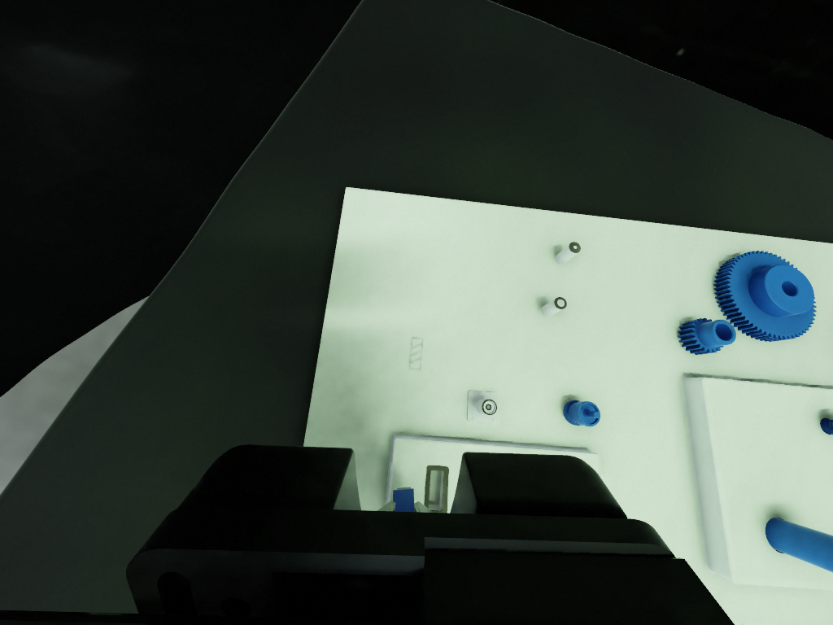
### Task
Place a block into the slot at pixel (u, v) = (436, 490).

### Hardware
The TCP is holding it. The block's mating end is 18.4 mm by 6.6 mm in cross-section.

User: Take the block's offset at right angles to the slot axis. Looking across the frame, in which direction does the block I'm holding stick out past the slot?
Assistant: To the left.

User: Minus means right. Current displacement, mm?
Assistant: 18 mm

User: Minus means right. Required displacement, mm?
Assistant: -18 mm

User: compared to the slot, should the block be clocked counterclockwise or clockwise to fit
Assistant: clockwise
